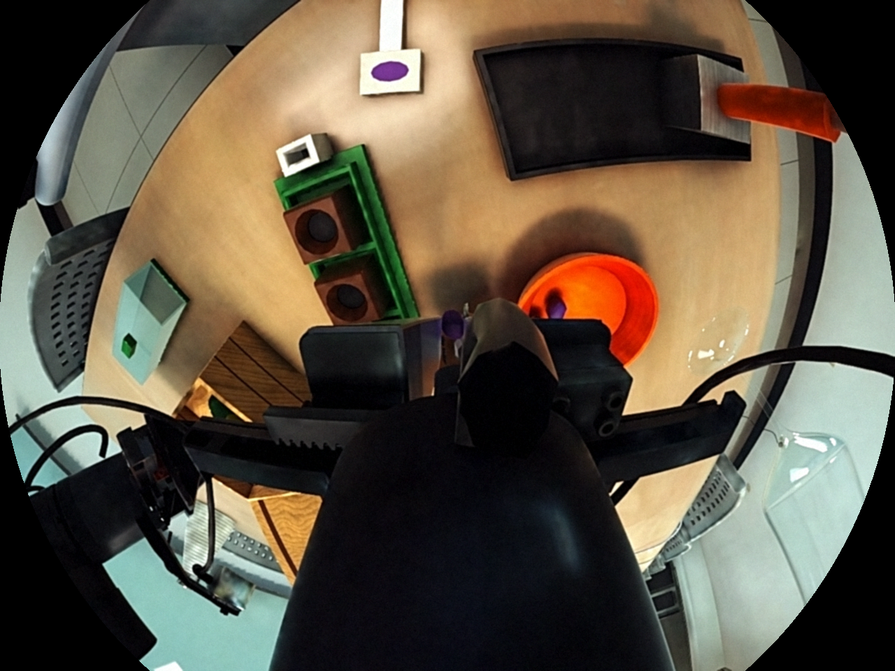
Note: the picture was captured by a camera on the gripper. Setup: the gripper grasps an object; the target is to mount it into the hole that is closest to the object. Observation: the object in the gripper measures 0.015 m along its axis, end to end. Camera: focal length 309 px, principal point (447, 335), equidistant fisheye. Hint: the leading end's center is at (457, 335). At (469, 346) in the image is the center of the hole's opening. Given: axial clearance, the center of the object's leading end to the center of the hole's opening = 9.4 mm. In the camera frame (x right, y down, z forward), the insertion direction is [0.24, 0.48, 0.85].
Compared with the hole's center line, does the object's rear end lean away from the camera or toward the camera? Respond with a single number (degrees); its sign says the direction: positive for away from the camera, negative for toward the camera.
15.9
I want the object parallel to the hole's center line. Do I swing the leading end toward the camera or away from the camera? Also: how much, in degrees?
away, 15.9 deg
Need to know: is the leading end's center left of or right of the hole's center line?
left
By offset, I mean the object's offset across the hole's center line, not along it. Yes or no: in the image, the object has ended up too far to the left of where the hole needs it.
Yes
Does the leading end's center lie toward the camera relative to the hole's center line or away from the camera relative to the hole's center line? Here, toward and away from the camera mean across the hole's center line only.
away
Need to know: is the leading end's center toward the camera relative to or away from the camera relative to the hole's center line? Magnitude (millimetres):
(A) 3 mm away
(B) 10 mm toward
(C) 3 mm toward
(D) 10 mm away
A
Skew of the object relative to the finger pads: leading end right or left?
right
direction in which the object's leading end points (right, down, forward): [0.28, 0.69, 0.67]
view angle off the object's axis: 47.1 deg
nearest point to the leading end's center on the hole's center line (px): (466, 338)
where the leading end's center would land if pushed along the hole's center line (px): (461, 344)
